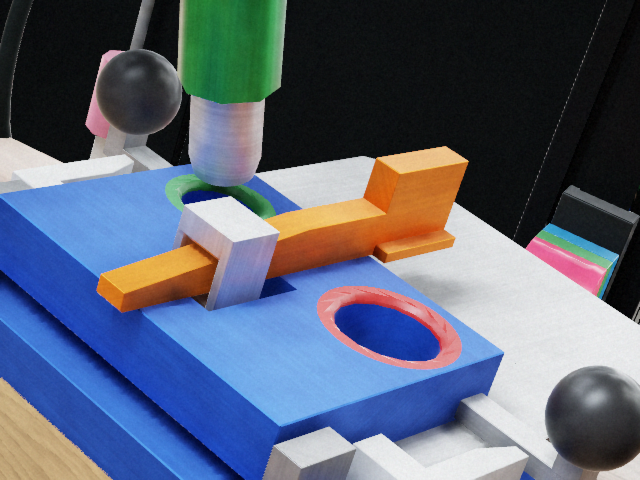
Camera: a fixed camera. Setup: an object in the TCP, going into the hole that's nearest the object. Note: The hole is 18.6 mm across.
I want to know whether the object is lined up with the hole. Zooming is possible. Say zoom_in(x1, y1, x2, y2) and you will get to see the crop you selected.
zoom_in(80, 0, 470, 390)
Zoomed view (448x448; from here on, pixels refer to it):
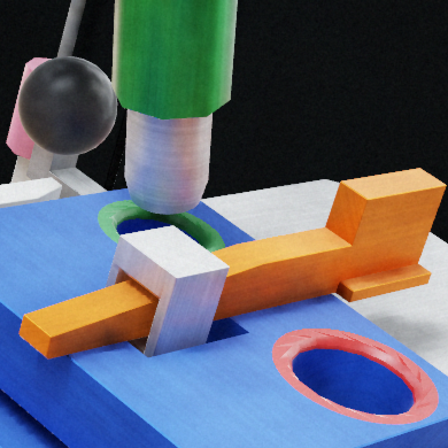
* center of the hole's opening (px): (161, 232)
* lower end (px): (165, 197)
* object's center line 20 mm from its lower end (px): (170, 110)
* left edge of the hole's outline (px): (114, 218)
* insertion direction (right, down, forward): [-0.28, 0.86, 0.43]
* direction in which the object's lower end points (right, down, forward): [-0.08, 0.85, 0.51]
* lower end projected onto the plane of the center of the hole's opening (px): (157, 223)

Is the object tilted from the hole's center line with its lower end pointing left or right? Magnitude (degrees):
11 degrees right

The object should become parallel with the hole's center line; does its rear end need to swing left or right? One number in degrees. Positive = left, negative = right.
-11

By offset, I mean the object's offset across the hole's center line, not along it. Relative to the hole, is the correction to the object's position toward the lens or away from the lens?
Toward the lens

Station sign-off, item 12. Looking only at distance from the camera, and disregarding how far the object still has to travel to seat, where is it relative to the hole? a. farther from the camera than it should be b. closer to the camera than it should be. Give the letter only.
a

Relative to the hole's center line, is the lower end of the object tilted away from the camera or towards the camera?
away
